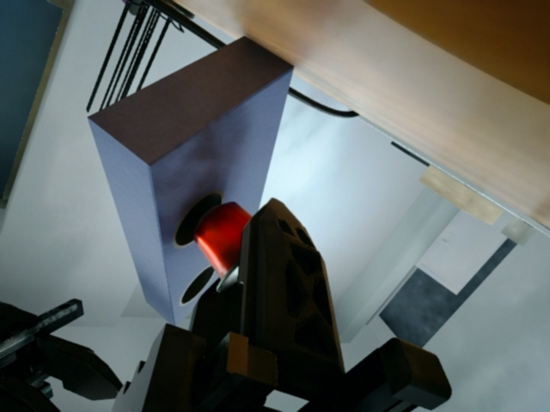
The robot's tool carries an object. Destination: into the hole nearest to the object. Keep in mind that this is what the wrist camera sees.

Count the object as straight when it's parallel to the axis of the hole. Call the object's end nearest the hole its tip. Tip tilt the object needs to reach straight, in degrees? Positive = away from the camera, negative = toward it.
+3.1°

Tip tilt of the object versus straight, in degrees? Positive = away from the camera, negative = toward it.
-3.1°

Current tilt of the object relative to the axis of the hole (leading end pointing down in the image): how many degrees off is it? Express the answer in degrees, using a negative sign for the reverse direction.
-8.0

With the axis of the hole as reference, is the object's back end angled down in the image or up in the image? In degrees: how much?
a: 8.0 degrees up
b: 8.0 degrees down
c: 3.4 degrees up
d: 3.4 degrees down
b

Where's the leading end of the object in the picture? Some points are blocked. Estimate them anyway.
(208, 214)

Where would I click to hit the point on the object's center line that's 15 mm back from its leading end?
(232, 239)

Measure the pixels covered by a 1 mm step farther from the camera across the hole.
0.9

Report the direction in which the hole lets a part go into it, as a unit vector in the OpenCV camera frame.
[-0.78, -0.58, 0.23]

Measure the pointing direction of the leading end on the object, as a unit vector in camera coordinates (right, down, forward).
[-0.69, -0.69, 0.20]

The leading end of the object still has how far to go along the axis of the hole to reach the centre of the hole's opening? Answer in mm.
2 mm

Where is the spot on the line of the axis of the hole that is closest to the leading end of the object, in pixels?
(202, 221)

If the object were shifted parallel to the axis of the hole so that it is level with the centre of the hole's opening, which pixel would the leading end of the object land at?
(205, 212)
